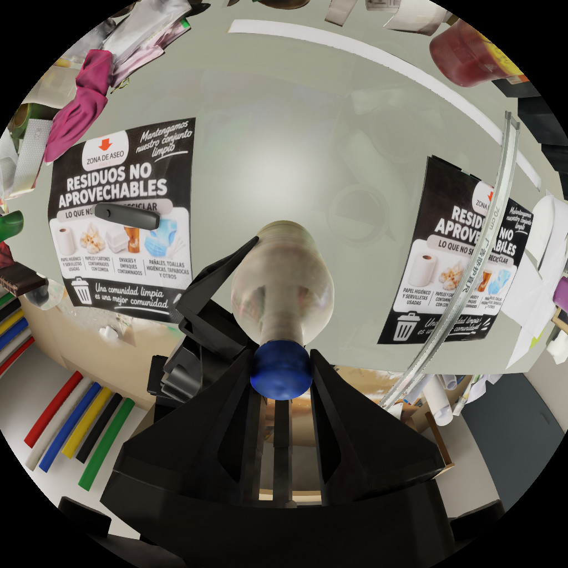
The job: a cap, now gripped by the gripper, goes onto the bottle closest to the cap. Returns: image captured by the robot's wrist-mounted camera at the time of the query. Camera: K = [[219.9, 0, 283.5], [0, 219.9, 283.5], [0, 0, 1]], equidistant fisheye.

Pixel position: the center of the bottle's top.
[281, 355]
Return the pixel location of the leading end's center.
[281, 361]
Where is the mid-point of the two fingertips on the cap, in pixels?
[281, 358]
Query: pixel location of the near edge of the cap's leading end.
[281, 339]
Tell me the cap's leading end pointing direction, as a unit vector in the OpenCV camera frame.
[-0.01, -0.42, 0.91]
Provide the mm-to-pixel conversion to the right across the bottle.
1.9
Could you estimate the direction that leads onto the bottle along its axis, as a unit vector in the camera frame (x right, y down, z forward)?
[0.01, -0.44, 0.90]
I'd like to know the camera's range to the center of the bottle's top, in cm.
11.7 cm
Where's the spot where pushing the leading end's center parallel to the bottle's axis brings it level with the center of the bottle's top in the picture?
[281, 353]
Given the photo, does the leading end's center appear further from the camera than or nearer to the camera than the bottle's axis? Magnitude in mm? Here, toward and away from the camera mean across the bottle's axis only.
1.7 mm nearer
